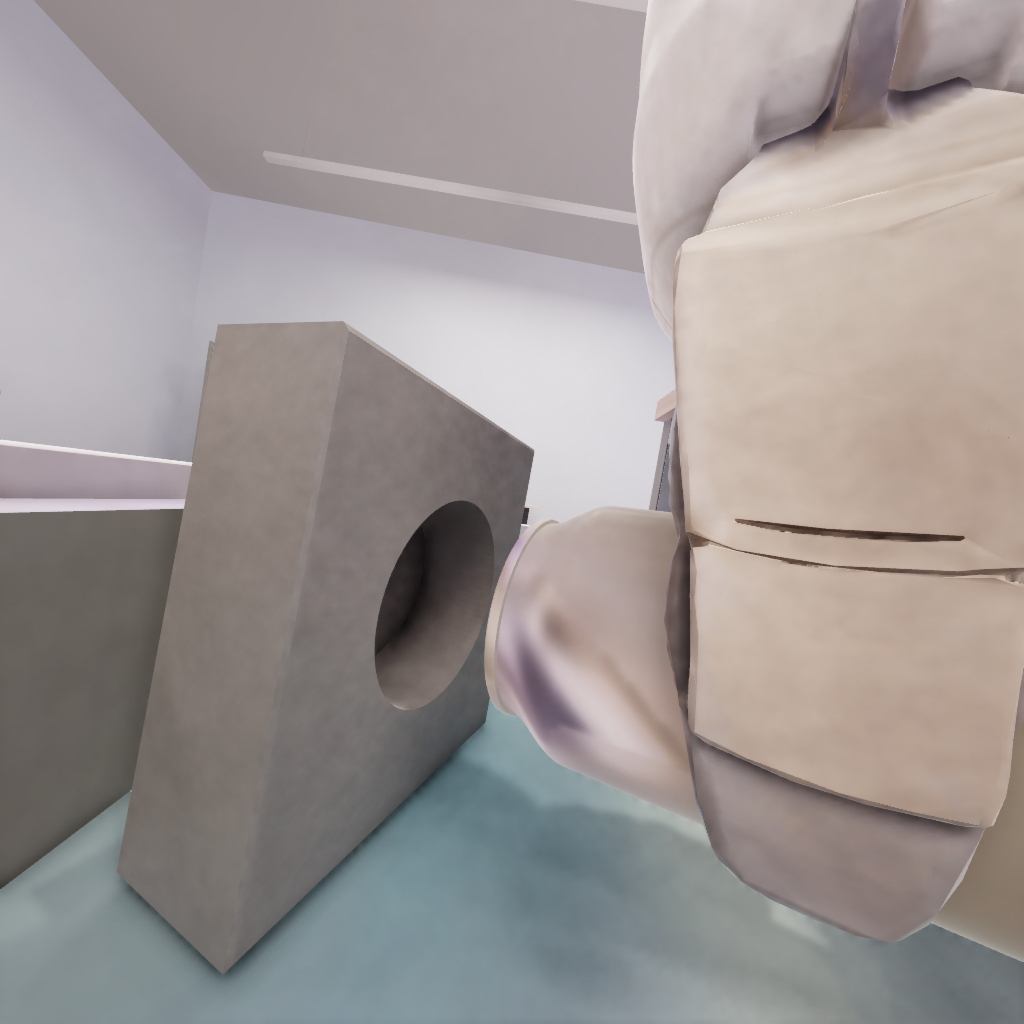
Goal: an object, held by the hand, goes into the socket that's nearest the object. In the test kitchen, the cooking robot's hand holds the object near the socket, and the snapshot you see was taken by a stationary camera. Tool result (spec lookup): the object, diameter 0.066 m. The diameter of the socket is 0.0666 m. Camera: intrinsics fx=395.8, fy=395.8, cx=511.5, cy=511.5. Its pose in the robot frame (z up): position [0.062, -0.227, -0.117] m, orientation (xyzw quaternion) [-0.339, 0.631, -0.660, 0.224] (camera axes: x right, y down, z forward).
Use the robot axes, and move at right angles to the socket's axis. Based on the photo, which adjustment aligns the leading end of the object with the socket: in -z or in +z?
-z
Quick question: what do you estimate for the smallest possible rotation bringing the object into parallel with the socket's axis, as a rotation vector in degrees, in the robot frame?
[1, -2, 3]
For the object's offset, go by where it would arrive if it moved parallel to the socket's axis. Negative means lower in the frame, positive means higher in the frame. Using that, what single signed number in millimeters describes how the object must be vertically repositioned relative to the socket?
-4.0 mm
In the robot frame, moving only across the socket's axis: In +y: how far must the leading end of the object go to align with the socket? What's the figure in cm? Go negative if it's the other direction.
-0.33
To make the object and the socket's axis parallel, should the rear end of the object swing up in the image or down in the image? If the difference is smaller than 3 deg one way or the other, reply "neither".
neither
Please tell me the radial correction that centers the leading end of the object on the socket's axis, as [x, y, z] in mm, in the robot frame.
[1.5, -3.3, -5.3]
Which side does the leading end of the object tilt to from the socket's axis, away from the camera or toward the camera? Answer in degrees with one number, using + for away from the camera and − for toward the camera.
4
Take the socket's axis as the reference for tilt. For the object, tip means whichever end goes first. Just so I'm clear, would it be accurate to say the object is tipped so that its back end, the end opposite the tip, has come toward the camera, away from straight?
Yes
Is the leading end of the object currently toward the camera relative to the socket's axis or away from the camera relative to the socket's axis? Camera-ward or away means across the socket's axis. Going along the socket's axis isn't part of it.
toward
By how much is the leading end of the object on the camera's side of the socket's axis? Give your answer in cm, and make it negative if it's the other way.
0.50
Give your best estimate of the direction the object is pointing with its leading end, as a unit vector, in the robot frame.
[0.93, 0.36, -0.04]
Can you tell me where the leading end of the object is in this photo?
(531, 611)
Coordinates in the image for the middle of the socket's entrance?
(448, 601)
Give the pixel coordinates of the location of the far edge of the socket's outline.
(486, 611)
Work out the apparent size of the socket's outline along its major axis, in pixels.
218 px
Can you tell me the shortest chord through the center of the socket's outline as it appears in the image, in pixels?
102 px
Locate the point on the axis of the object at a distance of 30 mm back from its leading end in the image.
(638, 638)
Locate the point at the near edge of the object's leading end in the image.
(491, 598)
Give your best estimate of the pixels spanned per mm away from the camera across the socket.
1.5
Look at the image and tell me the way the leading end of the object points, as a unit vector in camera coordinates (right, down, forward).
[-0.89, -0.12, 0.44]
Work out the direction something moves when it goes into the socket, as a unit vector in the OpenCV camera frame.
[-0.91, -0.16, 0.38]
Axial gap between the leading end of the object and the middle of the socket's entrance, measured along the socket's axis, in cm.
2.95 cm
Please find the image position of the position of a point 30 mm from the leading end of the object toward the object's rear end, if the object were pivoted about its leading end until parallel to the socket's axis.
(638, 641)
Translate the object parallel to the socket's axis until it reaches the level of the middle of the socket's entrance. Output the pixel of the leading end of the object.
(444, 587)
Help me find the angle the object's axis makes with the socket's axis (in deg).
4 deg
